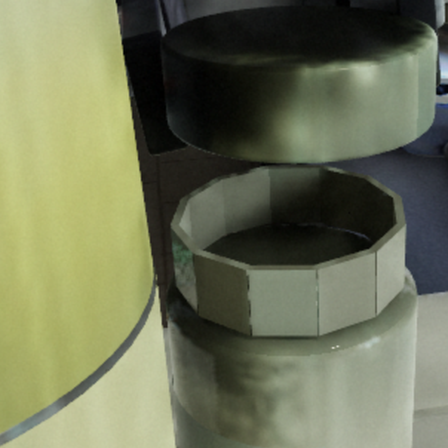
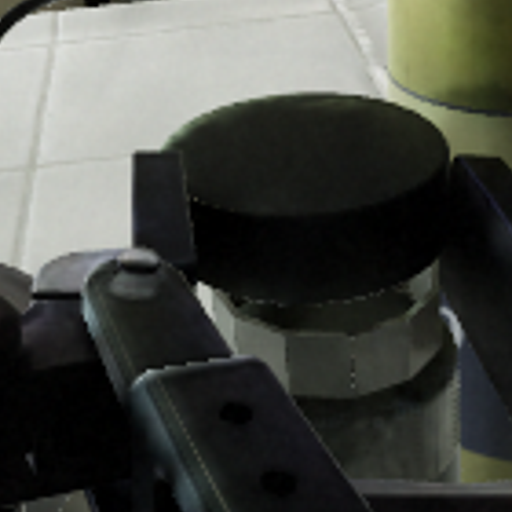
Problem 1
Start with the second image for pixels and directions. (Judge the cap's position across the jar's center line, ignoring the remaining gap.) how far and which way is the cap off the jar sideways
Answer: 3 mm left
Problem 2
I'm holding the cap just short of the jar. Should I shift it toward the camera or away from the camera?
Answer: I should shift it away from the camera.
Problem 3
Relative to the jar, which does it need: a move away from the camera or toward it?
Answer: away
